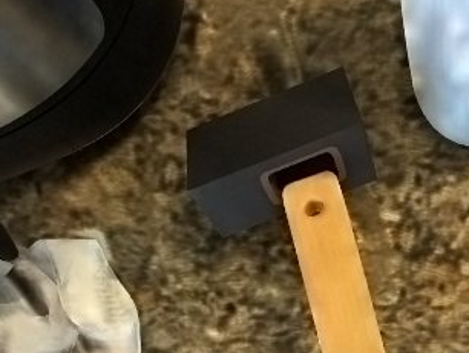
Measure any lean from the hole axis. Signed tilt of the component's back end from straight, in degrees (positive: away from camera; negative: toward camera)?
+9°

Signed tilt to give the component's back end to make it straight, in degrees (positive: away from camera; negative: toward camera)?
-9°

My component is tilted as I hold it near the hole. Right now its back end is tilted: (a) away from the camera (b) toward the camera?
a

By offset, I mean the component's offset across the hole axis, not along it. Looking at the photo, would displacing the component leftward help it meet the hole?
Yes
